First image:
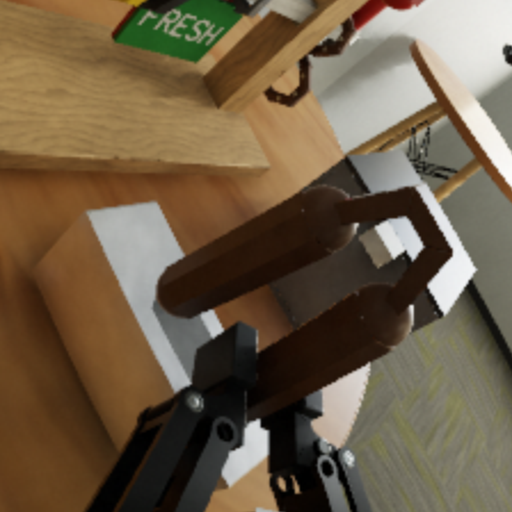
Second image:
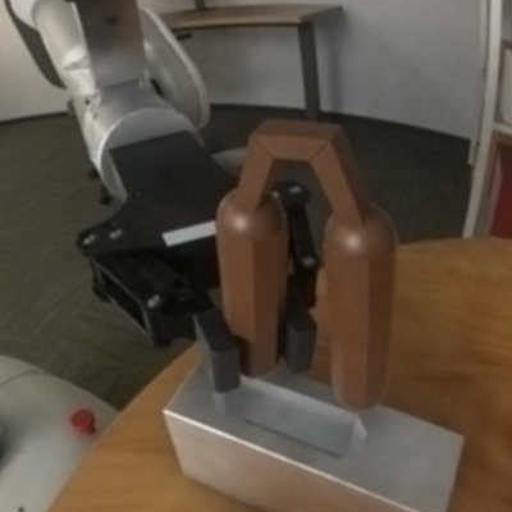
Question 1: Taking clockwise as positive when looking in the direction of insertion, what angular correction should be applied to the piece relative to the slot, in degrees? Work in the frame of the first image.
2°
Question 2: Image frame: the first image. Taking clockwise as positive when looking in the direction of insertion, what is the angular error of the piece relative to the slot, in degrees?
-2°
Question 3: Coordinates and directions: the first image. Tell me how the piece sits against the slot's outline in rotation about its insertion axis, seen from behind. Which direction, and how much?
Counterclockwise, 2 degrees
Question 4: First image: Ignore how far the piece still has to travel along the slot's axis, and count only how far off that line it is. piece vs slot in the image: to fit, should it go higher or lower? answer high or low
low
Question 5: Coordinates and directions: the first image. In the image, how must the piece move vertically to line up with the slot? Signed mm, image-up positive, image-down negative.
-3.1 mm
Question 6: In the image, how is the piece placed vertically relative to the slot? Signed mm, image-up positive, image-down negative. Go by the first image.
+3.1 mm
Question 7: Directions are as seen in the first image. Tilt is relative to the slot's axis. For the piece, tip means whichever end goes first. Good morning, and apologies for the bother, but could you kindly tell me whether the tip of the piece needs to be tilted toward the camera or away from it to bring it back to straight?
Away
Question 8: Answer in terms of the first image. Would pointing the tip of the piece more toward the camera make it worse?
Yes
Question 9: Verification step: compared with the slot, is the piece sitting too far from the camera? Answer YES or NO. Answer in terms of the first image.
NO
